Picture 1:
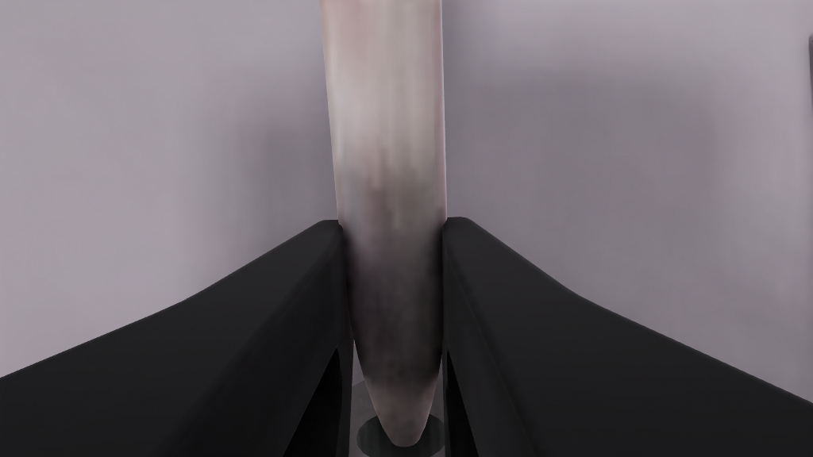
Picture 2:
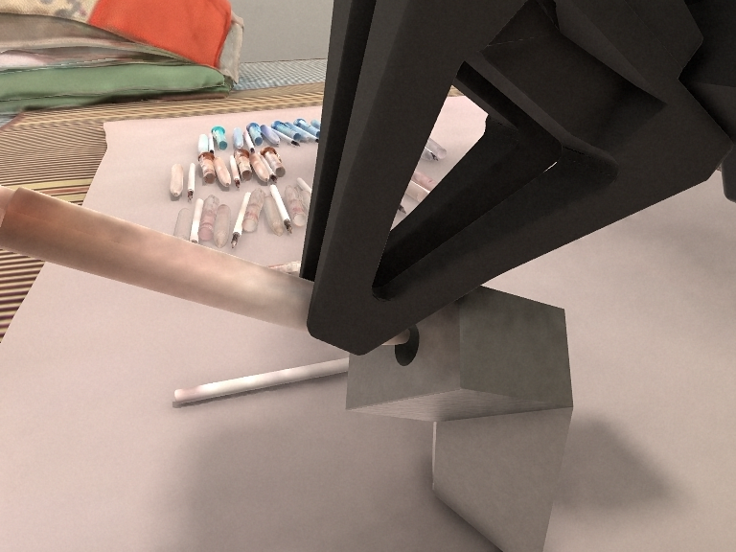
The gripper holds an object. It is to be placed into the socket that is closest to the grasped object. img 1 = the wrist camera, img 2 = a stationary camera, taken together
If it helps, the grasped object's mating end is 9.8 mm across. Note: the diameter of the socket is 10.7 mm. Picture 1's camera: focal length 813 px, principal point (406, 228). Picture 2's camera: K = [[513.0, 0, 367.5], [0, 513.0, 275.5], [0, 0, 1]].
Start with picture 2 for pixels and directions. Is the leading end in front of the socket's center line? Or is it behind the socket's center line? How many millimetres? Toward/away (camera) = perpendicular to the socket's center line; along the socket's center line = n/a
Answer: 0 mm

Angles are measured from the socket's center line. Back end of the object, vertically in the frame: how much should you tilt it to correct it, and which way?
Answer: 4°, down

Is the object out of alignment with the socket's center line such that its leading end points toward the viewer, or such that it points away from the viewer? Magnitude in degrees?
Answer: Away, 2°

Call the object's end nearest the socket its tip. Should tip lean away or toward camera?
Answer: toward

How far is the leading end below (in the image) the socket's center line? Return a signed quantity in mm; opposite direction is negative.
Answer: -2
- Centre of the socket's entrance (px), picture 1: (402, 435)
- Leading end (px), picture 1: (404, 437)
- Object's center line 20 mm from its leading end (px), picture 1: (396, 283)
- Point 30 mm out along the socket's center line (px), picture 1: (387, 191)
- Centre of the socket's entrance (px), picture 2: (406, 343)
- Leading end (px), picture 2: (405, 336)
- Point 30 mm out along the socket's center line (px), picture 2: (289, 319)
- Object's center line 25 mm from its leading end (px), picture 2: (312, 308)
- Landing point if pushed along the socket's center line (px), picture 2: (408, 336)
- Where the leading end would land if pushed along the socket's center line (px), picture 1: (405, 444)
